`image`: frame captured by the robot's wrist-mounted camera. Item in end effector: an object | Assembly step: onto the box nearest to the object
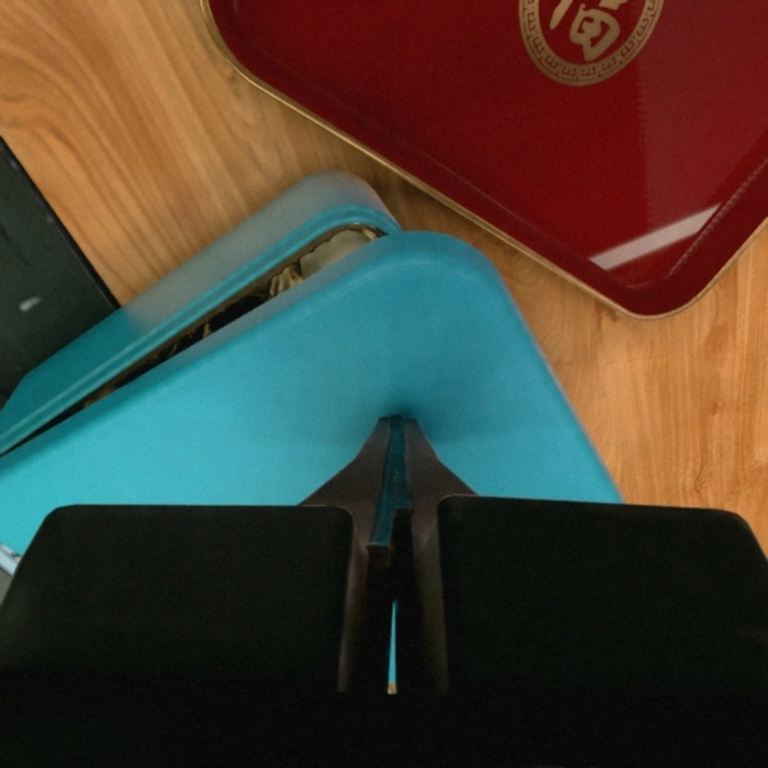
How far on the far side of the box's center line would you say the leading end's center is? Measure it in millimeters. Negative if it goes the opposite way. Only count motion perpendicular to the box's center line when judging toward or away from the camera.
-7.4
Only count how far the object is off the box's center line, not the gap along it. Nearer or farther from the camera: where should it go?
farther
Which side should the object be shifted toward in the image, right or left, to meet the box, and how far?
Left, 14.7 mm
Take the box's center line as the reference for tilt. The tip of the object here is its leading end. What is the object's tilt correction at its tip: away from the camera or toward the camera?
The tip needs 7° away from the camera.
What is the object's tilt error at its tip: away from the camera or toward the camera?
The tip is off by 7° toward the camera.
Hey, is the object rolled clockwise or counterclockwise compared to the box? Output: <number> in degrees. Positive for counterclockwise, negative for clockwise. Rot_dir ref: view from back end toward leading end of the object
1
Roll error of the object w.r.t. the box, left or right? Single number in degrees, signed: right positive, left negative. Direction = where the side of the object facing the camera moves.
-1
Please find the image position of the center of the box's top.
(304, 507)
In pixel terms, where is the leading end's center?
(347, 535)
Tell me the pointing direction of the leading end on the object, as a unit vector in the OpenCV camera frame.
[0.00, -0.64, 0.76]
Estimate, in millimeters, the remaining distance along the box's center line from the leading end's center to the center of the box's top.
25.3 mm
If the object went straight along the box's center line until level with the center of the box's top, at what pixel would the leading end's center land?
(338, 488)
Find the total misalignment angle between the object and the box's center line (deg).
13 degrees
